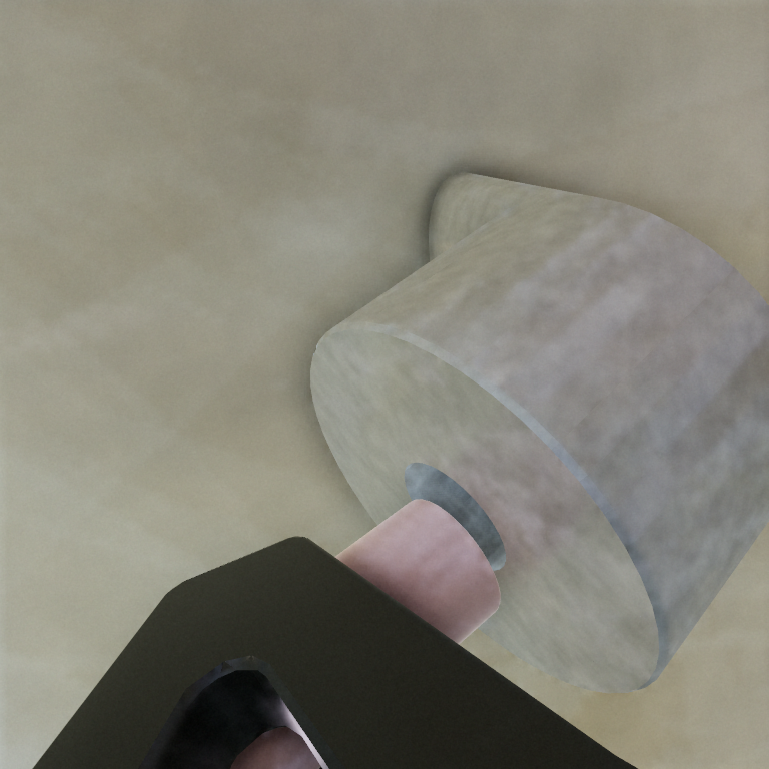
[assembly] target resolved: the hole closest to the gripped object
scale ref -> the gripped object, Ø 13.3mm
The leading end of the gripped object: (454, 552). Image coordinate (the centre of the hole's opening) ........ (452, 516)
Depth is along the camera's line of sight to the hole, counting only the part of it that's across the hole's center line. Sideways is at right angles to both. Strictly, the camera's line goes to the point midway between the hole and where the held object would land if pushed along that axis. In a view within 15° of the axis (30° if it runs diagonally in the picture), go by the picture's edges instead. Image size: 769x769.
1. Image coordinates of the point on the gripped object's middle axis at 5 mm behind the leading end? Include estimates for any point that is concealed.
(417, 582)

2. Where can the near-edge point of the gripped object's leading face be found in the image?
(474, 535)

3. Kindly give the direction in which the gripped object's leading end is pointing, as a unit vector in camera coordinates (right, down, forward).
[0.78, -0.48, 0.40]

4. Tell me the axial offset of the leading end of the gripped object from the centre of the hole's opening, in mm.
2.5 mm

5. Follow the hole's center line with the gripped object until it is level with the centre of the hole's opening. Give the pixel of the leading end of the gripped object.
(471, 536)

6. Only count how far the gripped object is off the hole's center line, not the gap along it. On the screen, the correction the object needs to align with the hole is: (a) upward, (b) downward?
(a) upward

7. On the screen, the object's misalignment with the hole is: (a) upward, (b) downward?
(b) downward

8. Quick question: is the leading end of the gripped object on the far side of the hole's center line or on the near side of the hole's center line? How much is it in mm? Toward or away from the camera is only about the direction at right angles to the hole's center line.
Near side, 0.1 mm

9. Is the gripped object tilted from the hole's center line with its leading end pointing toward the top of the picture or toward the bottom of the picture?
Down

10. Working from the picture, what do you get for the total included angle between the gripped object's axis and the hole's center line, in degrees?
5°
